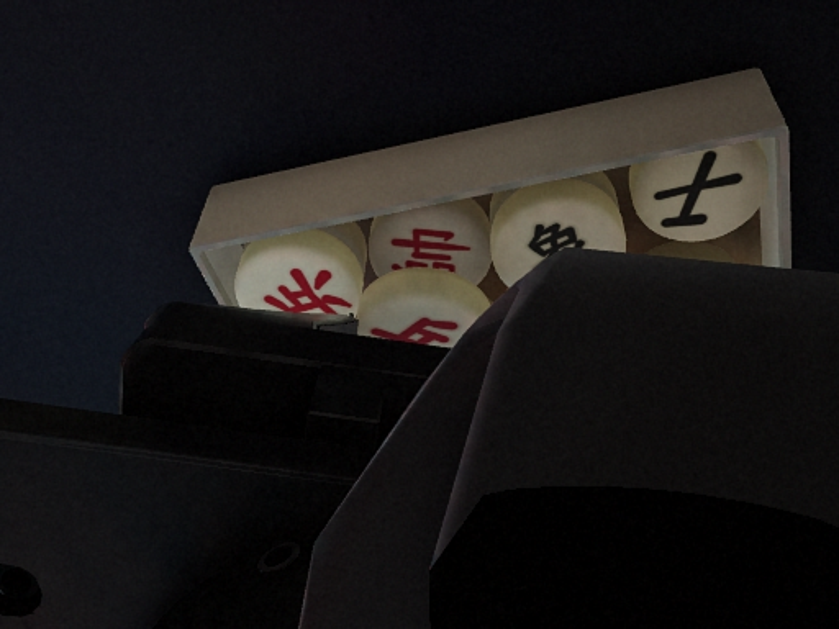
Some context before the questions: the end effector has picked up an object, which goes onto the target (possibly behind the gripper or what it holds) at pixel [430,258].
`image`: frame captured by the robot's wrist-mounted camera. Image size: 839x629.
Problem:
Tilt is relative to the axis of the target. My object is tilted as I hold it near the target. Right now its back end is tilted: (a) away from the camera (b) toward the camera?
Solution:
a
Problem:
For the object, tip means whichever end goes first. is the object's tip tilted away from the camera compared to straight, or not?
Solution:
no
